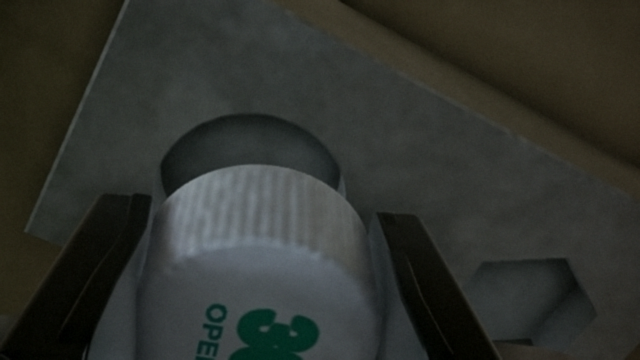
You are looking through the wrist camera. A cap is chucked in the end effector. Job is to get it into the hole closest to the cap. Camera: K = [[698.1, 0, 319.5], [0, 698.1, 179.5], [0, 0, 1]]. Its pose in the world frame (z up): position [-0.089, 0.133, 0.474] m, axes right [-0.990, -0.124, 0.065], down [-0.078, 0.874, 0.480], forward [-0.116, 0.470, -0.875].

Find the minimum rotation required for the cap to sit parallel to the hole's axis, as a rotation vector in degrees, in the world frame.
[2, -1, 0]
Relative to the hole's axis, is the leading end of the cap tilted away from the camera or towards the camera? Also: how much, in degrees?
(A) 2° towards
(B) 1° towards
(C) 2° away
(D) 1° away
A
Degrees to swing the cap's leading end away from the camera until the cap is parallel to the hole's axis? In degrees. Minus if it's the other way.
+2
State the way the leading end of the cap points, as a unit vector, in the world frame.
[-0.02, -0.03, -1.00]
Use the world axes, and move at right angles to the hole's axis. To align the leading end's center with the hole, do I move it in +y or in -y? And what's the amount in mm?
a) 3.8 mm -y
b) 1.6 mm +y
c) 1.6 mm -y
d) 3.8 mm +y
d
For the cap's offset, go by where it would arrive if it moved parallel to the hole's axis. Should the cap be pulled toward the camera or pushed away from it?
pushed
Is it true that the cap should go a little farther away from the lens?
Yes
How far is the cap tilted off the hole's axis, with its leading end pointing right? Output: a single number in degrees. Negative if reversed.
+1
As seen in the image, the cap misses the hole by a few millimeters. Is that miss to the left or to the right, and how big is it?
To the right, 1.5 mm
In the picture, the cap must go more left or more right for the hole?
More left
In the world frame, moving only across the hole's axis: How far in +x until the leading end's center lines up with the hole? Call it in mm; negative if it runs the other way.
+1.3
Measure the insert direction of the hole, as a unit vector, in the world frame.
[0.00, 0.00, -1.00]
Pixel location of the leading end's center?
x=258, y=262
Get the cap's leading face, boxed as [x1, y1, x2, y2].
[143, 164, 370, 346]
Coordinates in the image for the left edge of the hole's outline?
x=152, y=198
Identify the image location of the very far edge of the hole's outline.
x=247, y=279
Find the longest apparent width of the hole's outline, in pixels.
193
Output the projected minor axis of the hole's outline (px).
165
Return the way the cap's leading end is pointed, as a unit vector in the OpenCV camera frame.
[-0.04, -0.50, 0.86]
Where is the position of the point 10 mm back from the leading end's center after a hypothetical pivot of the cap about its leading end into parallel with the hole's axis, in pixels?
x=257, y=310
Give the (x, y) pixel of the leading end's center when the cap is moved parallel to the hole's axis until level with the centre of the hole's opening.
x=259, y=181
